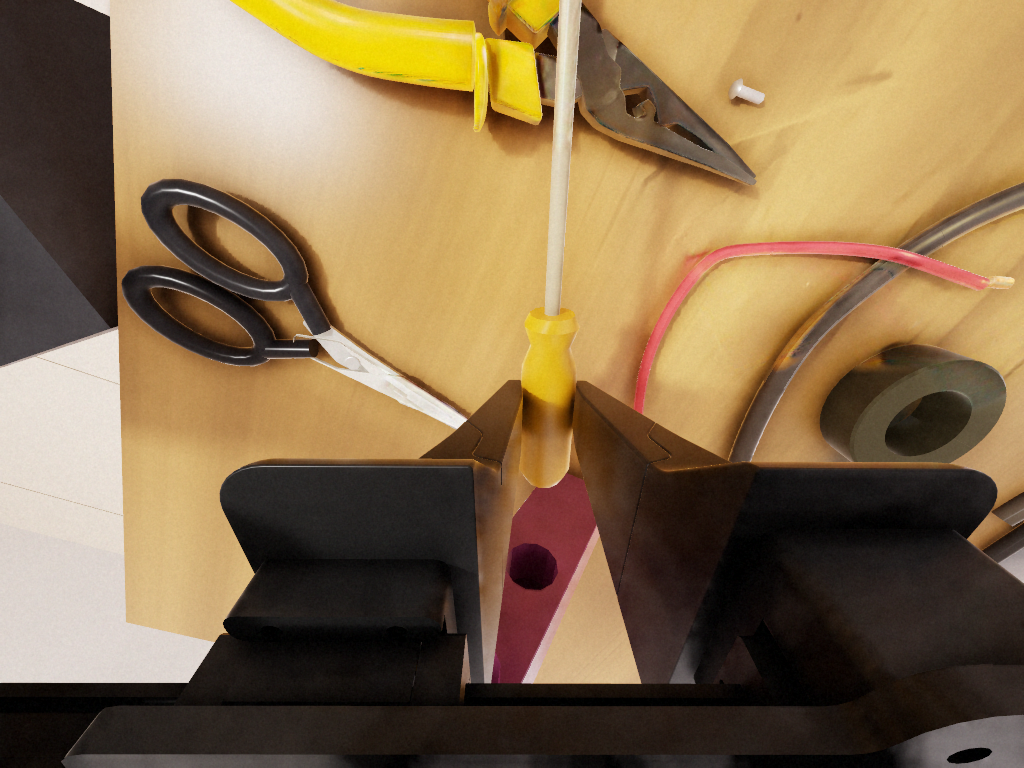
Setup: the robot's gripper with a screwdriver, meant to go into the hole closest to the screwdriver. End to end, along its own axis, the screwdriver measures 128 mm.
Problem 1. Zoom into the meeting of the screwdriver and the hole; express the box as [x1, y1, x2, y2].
[310, 310, 690, 690]
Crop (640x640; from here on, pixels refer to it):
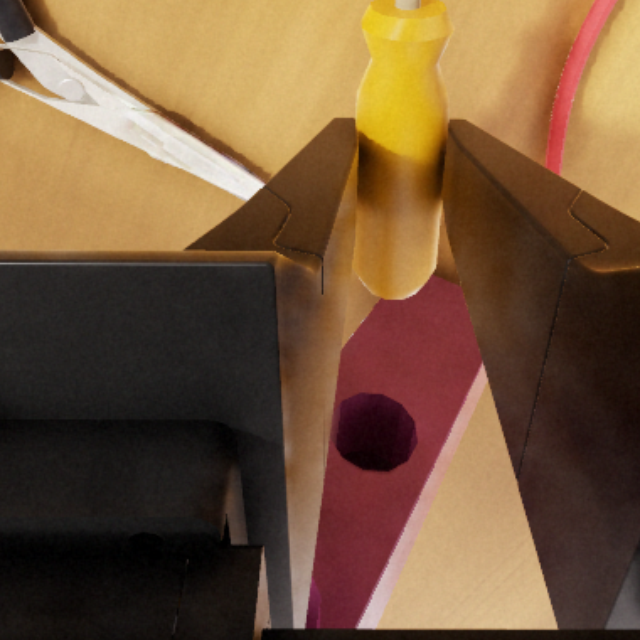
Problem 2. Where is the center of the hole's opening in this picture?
(373, 429)
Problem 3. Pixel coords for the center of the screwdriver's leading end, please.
(391, 282)
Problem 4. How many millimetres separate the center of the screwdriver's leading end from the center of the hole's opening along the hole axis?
34.3 mm
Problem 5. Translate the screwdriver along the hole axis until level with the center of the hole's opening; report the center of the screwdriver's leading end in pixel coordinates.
(373, 399)
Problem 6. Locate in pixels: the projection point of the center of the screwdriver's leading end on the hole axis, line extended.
(393, 309)
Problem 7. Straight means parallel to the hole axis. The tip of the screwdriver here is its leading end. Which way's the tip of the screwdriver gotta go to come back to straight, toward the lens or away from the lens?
Toward
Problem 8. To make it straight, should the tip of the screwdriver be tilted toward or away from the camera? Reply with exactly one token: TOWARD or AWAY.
TOWARD
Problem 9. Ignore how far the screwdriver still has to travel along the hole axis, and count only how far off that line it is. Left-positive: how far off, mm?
1.2 mm
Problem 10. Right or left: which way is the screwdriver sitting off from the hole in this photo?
left
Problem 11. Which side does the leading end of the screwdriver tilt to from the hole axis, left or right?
right
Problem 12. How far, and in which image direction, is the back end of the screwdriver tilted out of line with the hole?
4° to the left
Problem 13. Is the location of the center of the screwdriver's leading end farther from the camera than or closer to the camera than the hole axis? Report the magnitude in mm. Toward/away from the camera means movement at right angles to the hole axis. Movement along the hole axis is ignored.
farther, 7.7 mm
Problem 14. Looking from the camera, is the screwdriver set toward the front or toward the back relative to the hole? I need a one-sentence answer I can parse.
It is set toward the back.
